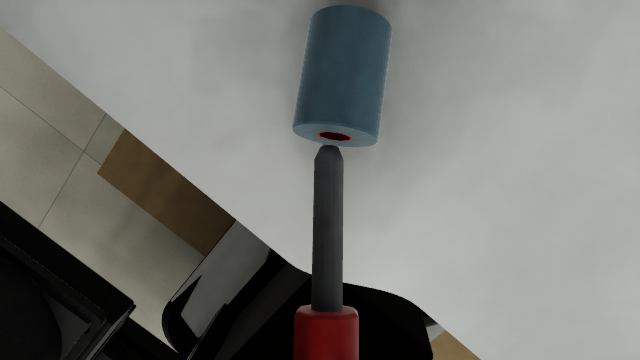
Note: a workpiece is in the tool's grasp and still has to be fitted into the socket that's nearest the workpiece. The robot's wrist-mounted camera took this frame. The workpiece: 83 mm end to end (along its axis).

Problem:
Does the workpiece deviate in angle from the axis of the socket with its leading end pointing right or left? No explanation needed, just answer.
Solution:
Left

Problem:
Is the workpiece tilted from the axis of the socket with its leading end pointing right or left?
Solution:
Left

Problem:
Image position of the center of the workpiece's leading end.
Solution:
x=329, y=147

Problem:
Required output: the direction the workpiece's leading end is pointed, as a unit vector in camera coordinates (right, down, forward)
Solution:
[0.02, -0.99, 0.16]

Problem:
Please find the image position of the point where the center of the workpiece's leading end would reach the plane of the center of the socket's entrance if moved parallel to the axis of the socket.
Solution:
x=331, y=132

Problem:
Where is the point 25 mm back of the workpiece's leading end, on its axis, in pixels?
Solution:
x=328, y=237

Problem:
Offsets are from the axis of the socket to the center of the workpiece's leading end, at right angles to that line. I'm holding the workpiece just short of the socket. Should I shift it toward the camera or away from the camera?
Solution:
I should shift it away from the camera.

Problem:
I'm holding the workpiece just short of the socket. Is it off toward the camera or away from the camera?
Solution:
It's off toward the camera.

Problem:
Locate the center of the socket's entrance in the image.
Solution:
x=334, y=136

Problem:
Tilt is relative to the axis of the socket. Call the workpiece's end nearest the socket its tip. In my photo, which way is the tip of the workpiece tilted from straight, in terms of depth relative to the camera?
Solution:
Away from the camera

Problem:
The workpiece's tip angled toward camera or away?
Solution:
away
